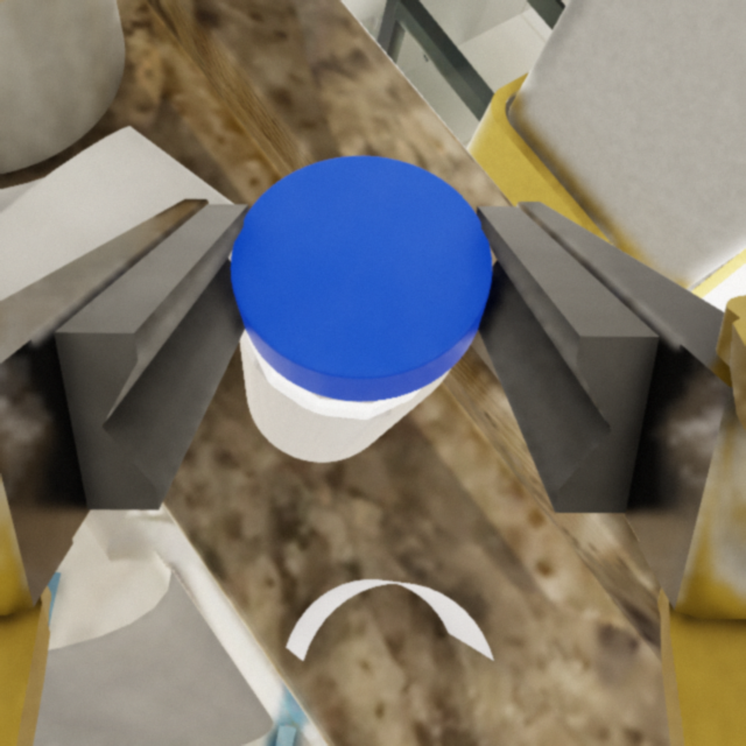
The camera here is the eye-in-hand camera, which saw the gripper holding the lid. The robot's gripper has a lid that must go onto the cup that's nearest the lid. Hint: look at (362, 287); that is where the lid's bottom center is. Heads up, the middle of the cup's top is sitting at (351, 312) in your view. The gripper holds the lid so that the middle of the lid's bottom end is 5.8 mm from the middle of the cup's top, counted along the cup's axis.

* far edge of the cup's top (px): (384, 229)
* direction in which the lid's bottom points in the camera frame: [-0.01, 0.40, 0.92]
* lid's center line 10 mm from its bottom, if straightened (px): (371, 263)
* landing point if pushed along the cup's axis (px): (357, 300)

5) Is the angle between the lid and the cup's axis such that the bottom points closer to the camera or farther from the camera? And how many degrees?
closer, 2 degrees

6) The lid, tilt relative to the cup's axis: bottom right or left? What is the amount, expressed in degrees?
right, 11 degrees

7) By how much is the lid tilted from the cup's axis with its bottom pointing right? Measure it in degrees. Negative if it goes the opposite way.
11

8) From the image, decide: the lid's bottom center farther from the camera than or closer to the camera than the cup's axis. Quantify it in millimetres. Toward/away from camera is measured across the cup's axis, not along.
farther, 3 mm

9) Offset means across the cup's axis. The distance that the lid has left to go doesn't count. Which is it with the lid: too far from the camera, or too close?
Too far from the camera, 3 mm.
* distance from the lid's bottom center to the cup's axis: 3 mm
